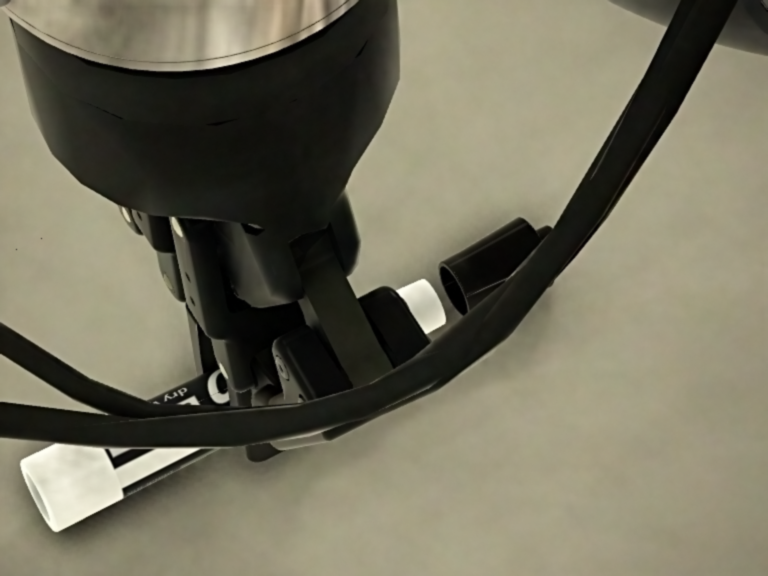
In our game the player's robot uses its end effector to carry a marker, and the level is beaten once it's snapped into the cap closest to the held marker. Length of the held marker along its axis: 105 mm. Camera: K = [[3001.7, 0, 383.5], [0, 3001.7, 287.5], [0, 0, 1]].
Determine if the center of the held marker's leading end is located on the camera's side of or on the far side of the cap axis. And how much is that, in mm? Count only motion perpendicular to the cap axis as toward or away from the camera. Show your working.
Leading end at (433, 301), cap at (453, 291)
Gap along the axis ≈ 6.3 mm
Pushed straight in, it lands at (455, 290)
Its miss has a component of 2.0 px towards the camera
Scale that way ≈ 1.12 px/mm
Offset = 2.0 / 1.12 = 1.8 mm
=> camera's side, 1.8 mm

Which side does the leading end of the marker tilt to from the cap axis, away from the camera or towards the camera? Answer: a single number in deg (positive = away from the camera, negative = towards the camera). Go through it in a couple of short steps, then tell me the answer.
Leading end at (433, 301)
50 mm back along its center line: (249, 392)
If it were straight, that would be at (248, 392)
The difference has a component of 0.0 px away from the camera
At about 0.83 px/mm, that's 0.0 / 0.83 = 0.0 mm
Its back end leans asin(0.0 / 50) = 0° that way
=> 0

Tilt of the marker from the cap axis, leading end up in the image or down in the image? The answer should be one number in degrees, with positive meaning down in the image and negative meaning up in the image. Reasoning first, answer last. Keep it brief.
Leading end at (433, 301)
50 mm back along its center line: (249, 392)
If it were straight, that would be at (248, 392)
The difference has a component of 0.4 px down in the image
At about 4.25 px/mm, that's 0.4 / 4.25 = 0.1 mm
Its back end leans asin(0.1 / 50) = 0° that way
=> 0
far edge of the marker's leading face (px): (427, 304)
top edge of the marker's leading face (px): (421, 278)
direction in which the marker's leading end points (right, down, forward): [0.87, -0.43, 0.25]
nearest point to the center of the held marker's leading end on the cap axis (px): (431, 302)
